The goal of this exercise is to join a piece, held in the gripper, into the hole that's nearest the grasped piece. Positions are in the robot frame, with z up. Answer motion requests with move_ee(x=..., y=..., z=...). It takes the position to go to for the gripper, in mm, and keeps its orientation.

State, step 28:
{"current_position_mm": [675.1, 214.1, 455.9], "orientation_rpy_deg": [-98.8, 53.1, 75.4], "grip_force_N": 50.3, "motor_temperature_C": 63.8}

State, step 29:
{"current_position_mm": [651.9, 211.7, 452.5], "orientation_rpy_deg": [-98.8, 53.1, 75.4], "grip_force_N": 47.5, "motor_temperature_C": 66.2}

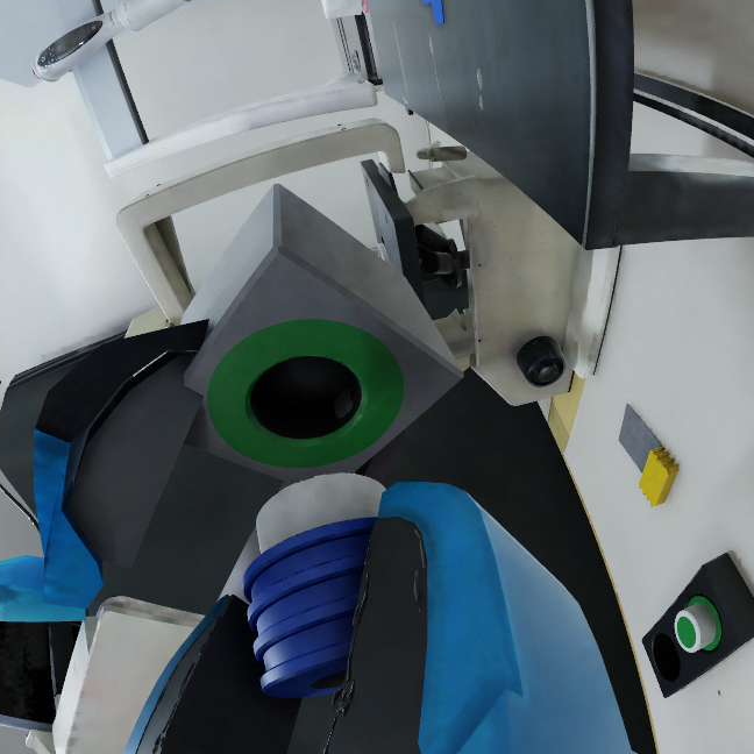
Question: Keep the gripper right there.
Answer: move_ee(x=651.9, y=211.7, z=452.5)
